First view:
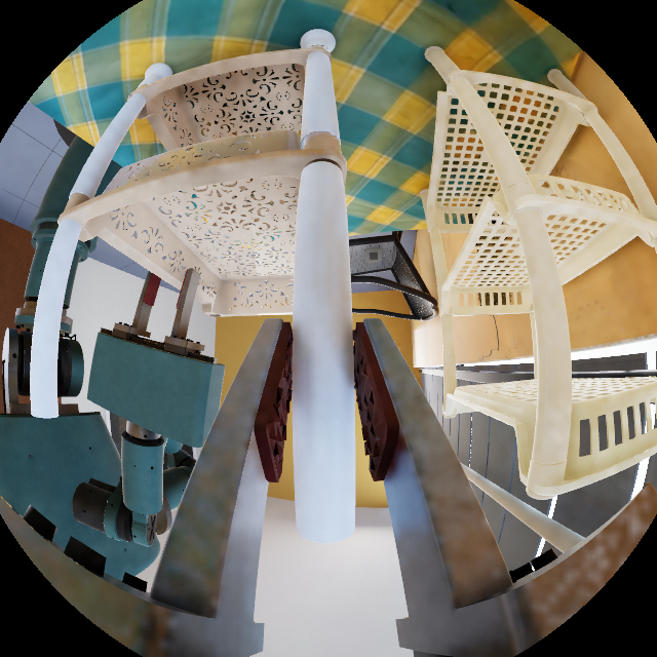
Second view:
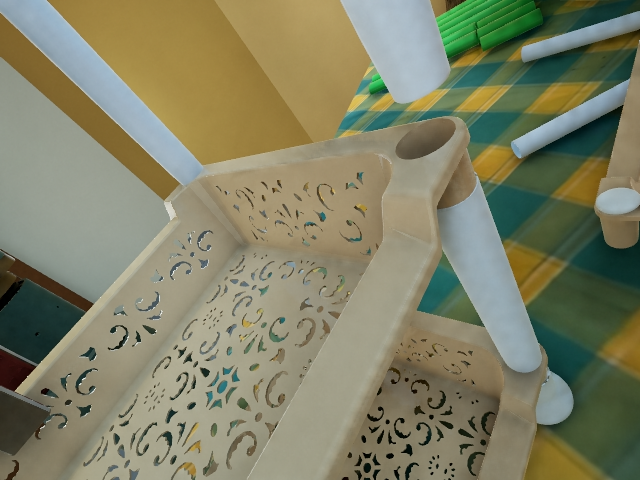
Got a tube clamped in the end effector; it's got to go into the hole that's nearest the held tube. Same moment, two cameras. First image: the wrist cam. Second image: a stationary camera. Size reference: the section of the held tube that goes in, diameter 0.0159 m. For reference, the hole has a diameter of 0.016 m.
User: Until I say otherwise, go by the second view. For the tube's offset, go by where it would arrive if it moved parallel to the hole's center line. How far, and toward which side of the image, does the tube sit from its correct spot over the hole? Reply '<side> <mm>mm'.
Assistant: right 5mm
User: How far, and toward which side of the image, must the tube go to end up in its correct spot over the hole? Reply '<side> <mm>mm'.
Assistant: left 5mm
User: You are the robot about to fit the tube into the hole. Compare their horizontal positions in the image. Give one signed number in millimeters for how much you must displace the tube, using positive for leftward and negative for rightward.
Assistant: +5 mm
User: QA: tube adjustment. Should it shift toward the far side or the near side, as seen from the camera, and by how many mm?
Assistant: Near side, 7 mm
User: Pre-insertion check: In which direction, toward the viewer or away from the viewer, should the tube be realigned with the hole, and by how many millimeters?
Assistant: Toward the viewer, 7 mm
